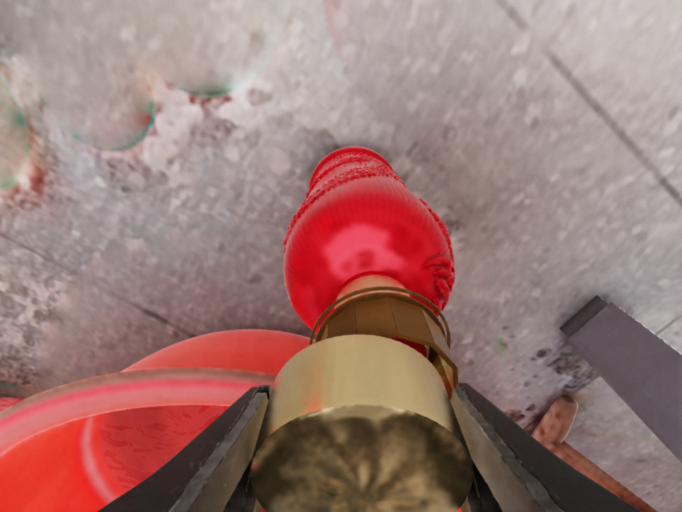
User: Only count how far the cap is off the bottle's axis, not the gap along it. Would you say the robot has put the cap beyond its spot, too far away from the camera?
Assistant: No

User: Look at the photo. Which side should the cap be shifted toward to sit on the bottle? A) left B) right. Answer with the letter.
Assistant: B

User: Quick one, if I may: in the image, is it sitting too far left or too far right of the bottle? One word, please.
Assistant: left
